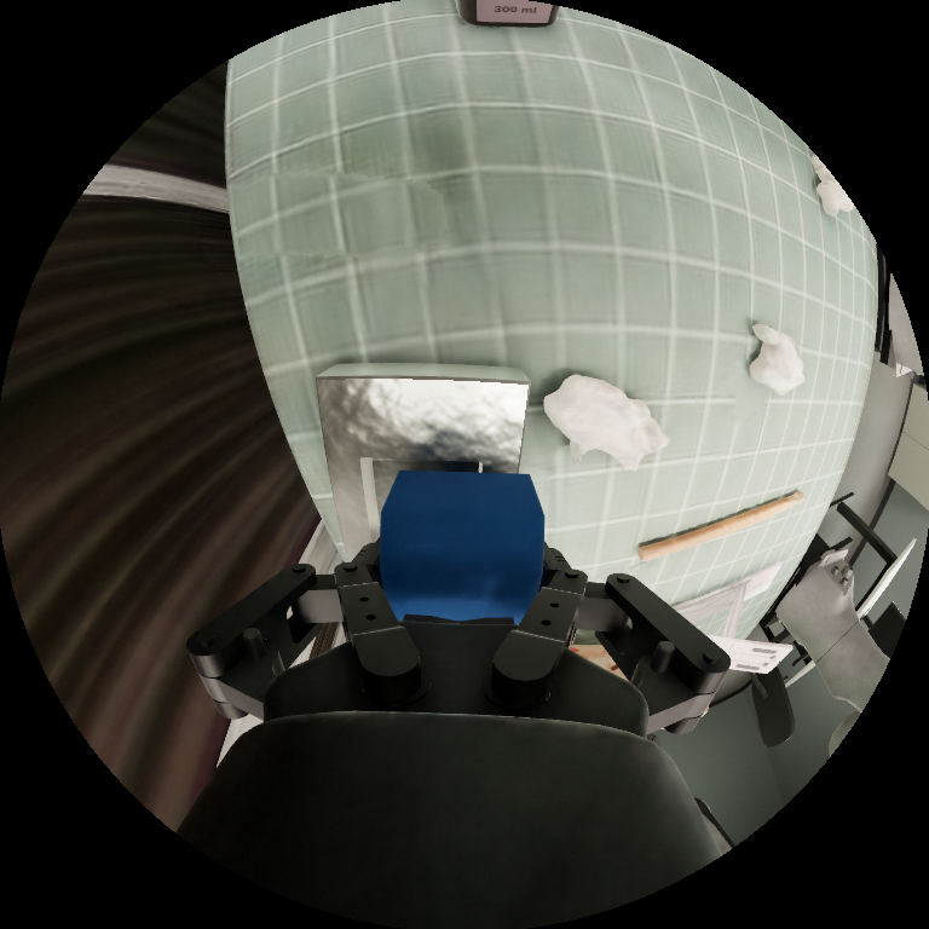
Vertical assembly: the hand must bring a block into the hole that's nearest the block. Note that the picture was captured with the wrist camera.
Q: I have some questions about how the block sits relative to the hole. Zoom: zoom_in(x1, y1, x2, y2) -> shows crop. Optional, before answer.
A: zoom_in(300, 410, 620, 730)
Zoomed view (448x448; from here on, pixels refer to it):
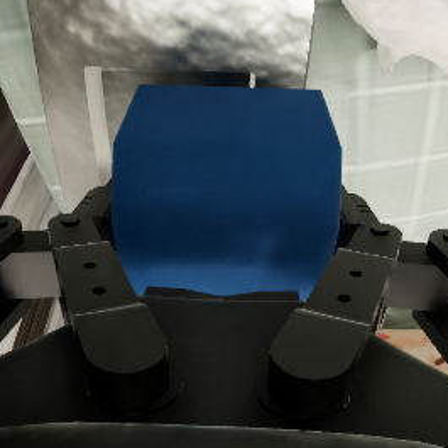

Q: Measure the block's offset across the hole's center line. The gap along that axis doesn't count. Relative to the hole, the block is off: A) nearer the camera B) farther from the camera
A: A

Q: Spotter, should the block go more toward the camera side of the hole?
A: No

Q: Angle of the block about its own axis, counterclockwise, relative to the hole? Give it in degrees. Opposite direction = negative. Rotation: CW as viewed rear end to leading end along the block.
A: 1.5

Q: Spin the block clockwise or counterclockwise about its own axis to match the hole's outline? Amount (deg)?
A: 1.5° clockwise

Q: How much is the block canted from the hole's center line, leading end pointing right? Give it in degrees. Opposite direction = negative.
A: 1.6

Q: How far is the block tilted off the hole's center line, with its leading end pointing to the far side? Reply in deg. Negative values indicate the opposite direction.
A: 3.9

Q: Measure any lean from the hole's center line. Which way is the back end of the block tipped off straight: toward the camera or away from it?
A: The back end is tipped toward the camera.
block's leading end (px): (227, 163)
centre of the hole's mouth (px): (169, 140)
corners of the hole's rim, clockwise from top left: (83, 66), (255, 73), (243, 200), (101, 192)
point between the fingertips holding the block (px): (226, 205)
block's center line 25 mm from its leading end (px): (226, 208)
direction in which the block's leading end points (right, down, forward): [0.02, -0.42, 0.91]
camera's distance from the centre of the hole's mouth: 18.8 cm
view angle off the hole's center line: 37.7°
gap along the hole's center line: 19.4 mm
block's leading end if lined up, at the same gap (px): (164, 171)
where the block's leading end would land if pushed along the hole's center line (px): (228, 133)
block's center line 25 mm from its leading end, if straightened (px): (227, 212)
